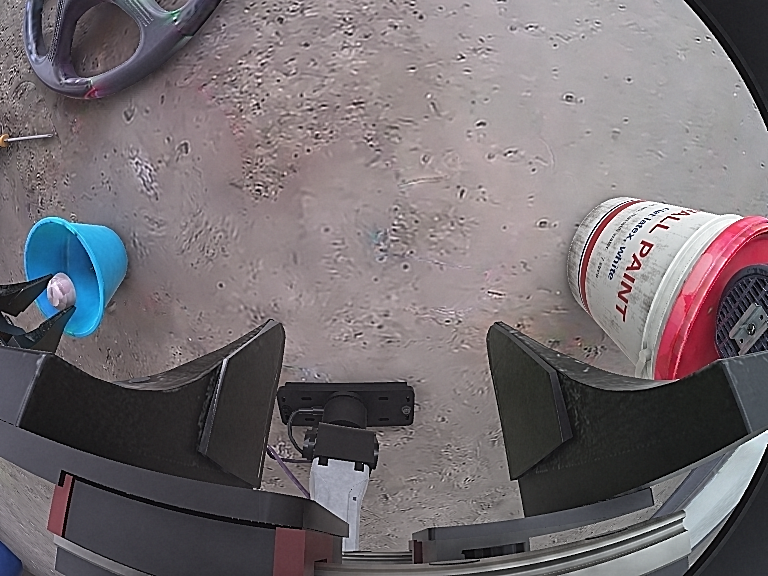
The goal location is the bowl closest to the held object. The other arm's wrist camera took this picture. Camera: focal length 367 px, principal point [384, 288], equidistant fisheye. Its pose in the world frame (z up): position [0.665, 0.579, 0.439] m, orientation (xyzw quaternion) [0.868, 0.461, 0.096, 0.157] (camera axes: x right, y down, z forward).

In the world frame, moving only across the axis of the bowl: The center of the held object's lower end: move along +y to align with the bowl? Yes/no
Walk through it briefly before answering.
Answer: Move down in the image ≈ -15.6 mm, along [0.96, -0.30, 0.00]
Move farther from the camera ≈ -3.2 mm, along [-0.30, -0.96, 0.00]
y: -15.6 × -0.3 + -3.2 × -0.96 = 7.8 mm
Answer: yes
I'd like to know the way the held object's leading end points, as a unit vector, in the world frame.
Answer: [0.07, -0.03, -1.00]
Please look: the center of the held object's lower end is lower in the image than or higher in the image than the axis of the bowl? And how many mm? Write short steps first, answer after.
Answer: Leading end at [64, 291], bowl at [66, 276]
Gap along the axis ≈ 12.9 mm
Pushed straight in, it lands at [70, 287]
Its miss has a component of 11.6 px down in the image
Scale that way ≈ 0.74 px/mm
Offset = 11.6 / 0.74 = 15.7 mm
Answer: 15.7 mm lower
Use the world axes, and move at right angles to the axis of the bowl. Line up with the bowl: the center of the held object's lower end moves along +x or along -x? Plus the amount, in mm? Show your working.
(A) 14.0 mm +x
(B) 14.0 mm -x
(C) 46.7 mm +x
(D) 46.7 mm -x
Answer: Move down in the image ≈ -15.6 mm, along [0.96, -0.30, 0.00]
Move farther from the camera ≈ -3.2 mm, along [-0.30, -0.96, 0.00]
x: -15.6 × 0.96 + -3.2 × -0.3 = -14.0 mm
Answer: B
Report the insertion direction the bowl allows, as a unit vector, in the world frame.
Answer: [0.00, 0.00, -1.00]
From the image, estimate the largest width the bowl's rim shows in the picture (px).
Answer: 105
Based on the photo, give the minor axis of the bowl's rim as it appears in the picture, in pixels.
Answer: 62
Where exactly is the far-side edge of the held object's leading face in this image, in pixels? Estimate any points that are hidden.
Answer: [54, 296]
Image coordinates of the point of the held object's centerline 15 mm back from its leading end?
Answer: [56, 295]
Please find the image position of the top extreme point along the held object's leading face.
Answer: [57, 273]
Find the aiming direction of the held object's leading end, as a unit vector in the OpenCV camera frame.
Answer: [-0.01, -0.29, 0.96]
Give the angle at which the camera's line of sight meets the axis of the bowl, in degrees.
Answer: 51
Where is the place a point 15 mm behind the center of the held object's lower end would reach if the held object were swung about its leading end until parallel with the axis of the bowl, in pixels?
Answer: [56, 295]
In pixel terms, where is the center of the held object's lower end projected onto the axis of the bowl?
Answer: [60, 280]
